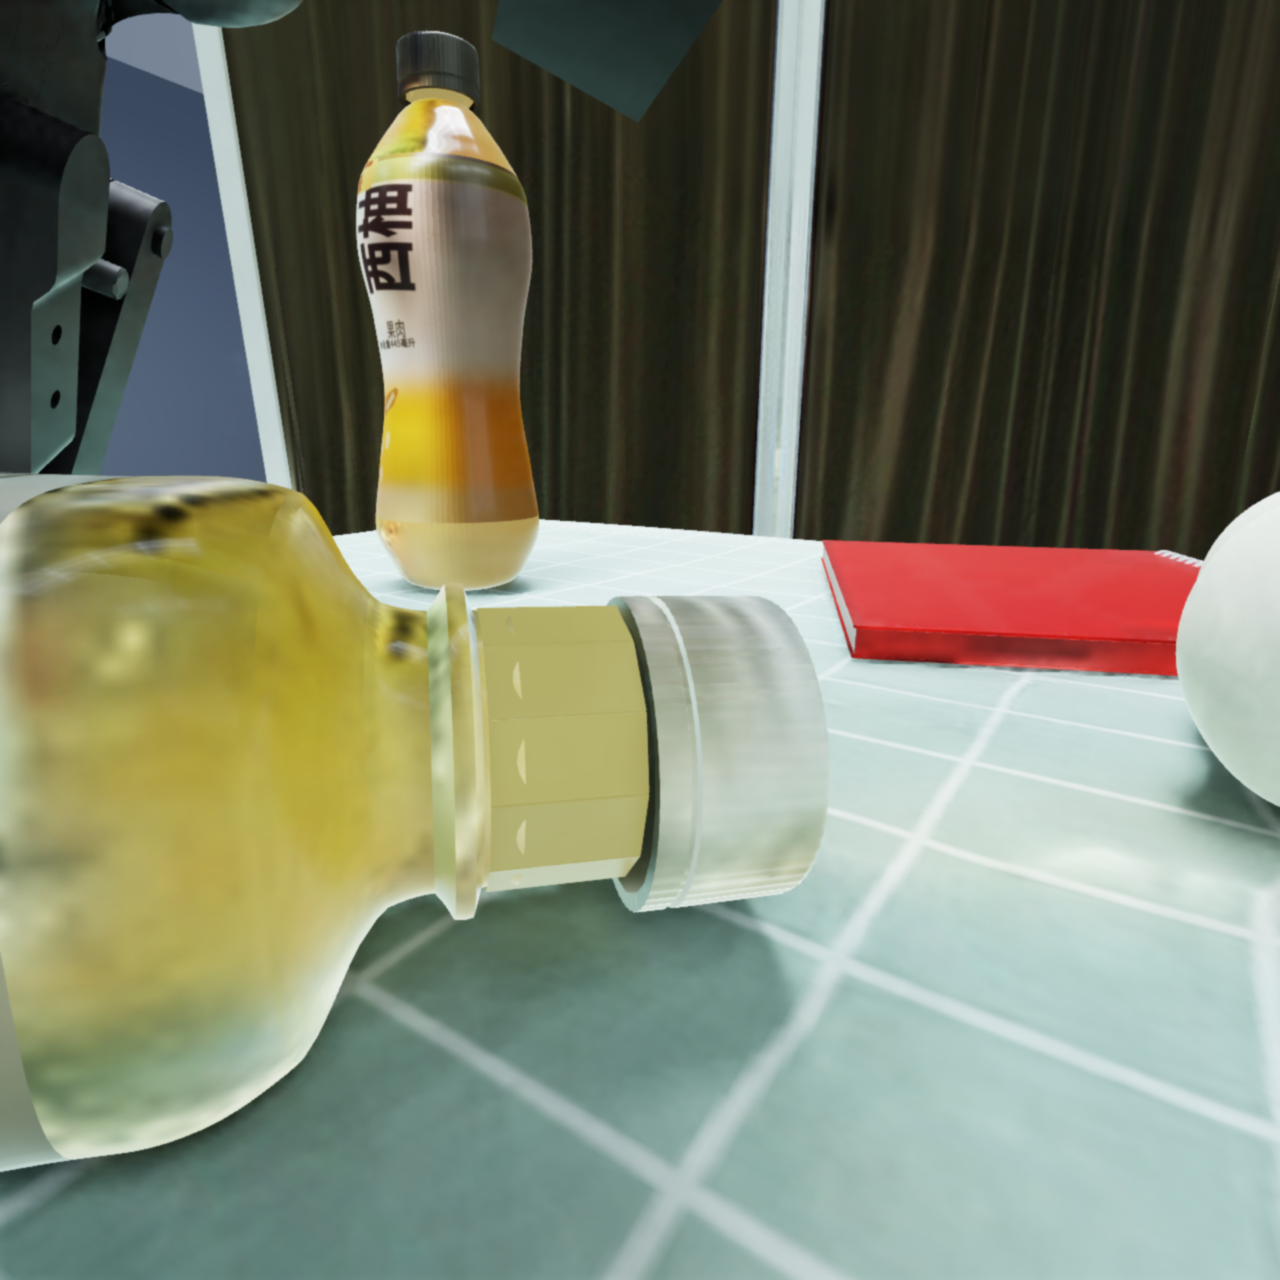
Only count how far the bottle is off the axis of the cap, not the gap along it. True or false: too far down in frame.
False
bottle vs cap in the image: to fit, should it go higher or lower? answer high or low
low
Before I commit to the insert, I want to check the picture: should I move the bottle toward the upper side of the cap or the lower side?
Move it toward the lower side in the picture.
